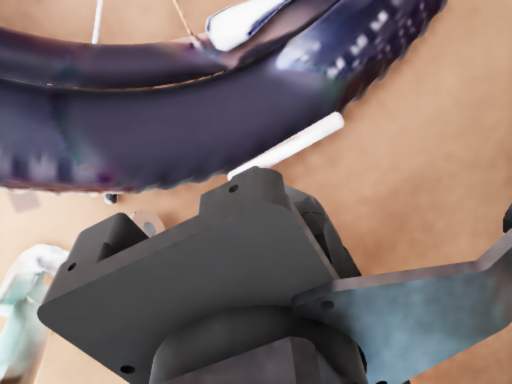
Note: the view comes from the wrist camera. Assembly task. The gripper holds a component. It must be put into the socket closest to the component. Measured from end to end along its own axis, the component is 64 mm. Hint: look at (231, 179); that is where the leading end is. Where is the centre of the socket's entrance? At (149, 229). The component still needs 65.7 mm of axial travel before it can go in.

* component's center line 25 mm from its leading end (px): (269, 158)
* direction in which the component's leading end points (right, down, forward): [-0.78, 0.40, 0.48]
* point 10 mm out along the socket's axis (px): (161, 222)
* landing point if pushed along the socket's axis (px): (146, 230)
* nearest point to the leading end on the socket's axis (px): (233, 178)

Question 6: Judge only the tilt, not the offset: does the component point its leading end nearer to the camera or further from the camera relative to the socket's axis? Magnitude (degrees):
2.9° further

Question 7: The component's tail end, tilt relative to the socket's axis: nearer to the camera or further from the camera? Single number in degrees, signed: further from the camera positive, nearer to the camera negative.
-2.9

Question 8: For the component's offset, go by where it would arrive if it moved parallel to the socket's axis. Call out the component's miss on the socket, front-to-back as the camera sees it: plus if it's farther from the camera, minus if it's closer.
-3.0 mm

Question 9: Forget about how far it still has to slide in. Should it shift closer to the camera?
No
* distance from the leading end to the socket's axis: 3.0 mm
